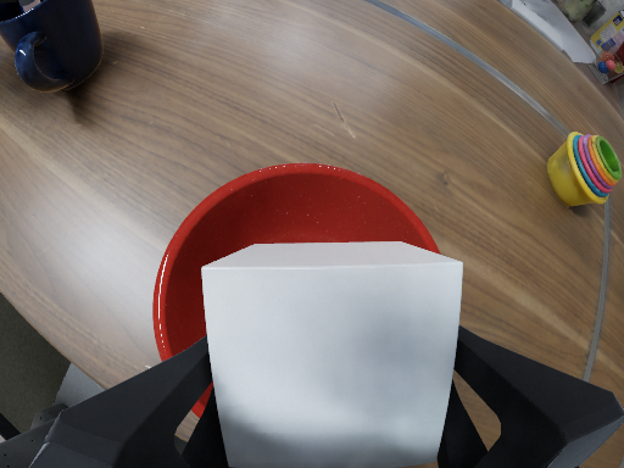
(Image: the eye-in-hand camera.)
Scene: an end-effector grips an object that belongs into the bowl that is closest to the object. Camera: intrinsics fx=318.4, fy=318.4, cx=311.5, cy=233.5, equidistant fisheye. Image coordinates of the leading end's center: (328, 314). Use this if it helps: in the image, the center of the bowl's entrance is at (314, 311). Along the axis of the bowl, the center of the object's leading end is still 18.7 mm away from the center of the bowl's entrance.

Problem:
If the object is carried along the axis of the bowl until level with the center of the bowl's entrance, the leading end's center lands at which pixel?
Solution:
(320, 314)
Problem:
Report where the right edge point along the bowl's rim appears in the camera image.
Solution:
(442, 307)
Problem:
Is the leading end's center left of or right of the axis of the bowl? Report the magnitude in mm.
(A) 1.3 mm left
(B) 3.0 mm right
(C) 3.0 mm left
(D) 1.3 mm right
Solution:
B
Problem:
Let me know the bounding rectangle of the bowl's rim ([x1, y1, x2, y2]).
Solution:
[166, 175, 441, 449]
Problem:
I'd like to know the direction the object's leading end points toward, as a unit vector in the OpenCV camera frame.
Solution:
[0.03, -0.06, 1.00]
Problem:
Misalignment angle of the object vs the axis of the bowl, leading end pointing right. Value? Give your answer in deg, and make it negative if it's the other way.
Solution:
11
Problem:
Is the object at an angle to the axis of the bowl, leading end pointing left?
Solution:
no
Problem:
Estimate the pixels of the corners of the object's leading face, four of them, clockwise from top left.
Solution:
(254, 243), (401, 241), (395, 373), (261, 376)
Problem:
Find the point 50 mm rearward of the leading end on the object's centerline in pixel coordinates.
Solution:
(332, 363)
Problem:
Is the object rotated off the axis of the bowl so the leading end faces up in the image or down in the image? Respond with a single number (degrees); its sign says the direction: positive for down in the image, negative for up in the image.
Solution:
-18
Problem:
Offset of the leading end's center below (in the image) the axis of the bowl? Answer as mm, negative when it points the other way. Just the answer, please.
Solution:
1.3
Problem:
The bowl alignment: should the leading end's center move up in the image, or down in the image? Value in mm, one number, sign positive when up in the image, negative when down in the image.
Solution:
1.3
